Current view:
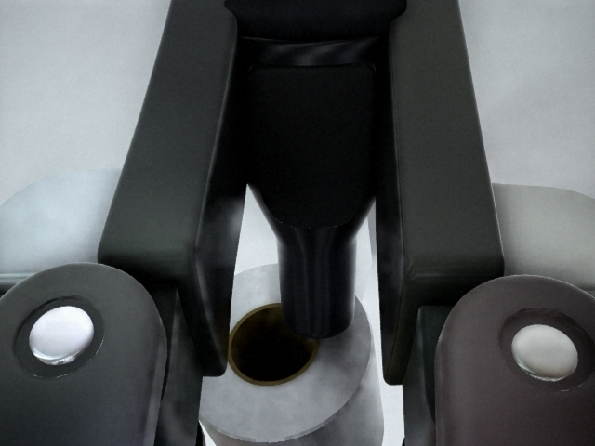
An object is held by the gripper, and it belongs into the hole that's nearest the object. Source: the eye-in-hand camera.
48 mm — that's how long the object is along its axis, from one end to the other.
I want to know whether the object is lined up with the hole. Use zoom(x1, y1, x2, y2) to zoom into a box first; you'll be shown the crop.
zoom(110, 50, 470, 410)
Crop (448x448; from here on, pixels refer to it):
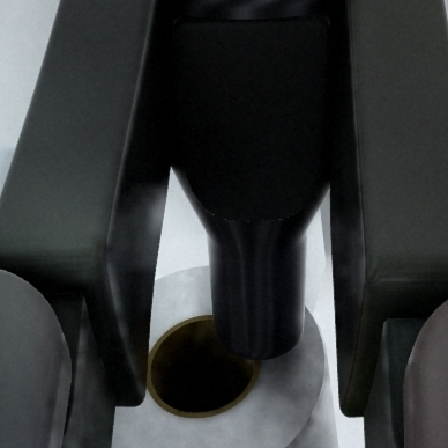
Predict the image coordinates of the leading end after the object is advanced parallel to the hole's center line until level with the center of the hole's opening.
(262, 341)
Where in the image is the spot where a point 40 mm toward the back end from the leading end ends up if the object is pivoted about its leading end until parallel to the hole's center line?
(195, 67)
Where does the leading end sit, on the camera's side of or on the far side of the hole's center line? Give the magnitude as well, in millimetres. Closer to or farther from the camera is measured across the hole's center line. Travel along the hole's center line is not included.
far side, 0.6 mm
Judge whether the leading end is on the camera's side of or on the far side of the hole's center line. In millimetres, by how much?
far side, 0.6 mm
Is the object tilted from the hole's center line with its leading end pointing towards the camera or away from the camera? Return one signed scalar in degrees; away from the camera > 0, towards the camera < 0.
-7
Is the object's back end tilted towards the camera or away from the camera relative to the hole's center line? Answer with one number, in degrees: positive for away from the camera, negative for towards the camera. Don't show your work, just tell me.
7
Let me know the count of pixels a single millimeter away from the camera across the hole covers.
7.1
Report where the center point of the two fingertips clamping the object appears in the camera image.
(254, 11)
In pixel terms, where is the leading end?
(258, 327)
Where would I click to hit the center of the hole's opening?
(202, 364)
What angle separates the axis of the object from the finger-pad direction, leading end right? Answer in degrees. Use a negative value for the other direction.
1
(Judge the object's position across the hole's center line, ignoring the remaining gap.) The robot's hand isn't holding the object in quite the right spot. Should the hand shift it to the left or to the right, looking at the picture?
It should shift it to the left.
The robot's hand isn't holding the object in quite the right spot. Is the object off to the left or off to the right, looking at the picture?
It's off to the right.
